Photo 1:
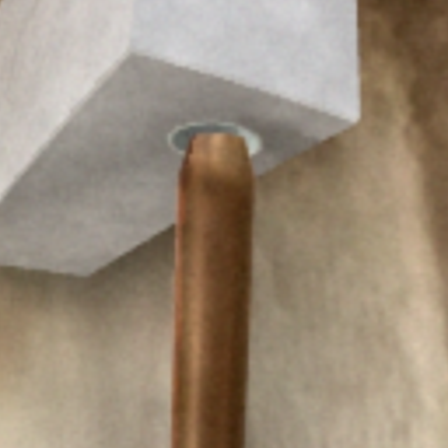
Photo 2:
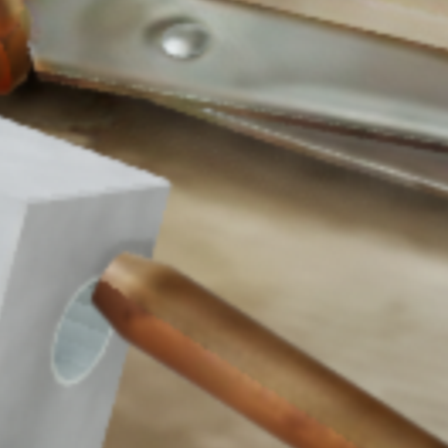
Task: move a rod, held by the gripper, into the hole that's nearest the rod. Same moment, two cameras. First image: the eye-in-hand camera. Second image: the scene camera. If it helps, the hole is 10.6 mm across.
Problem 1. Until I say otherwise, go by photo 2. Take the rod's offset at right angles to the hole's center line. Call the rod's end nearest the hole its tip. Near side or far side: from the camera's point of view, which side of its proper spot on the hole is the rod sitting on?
Near side
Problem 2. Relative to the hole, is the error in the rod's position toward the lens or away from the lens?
Toward the lens
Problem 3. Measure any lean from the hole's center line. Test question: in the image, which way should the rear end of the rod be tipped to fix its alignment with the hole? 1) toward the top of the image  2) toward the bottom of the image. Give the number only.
1
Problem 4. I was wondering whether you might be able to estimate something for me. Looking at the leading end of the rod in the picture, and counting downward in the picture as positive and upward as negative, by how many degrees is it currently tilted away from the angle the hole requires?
-11°
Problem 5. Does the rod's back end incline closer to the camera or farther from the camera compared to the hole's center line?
farther
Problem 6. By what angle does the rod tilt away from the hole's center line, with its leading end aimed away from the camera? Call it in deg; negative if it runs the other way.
-12
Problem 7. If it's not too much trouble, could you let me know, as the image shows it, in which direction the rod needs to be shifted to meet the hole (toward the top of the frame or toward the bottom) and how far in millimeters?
Toward the bottom of the frame, 5.8 mm
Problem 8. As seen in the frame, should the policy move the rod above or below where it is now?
Below
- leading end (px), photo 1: (217, 137)
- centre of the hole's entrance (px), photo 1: (214, 142)
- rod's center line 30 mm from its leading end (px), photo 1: (208, 394)
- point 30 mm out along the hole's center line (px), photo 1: (203, 378)
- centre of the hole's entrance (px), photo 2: (84, 330)
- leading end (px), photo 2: (109, 278)
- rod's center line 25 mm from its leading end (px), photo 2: (316, 412)
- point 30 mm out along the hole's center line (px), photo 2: (339, 431)
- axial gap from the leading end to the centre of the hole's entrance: 3.0 mm
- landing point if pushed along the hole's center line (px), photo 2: (84, 268)
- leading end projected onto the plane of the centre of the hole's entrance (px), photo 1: (218, 114)
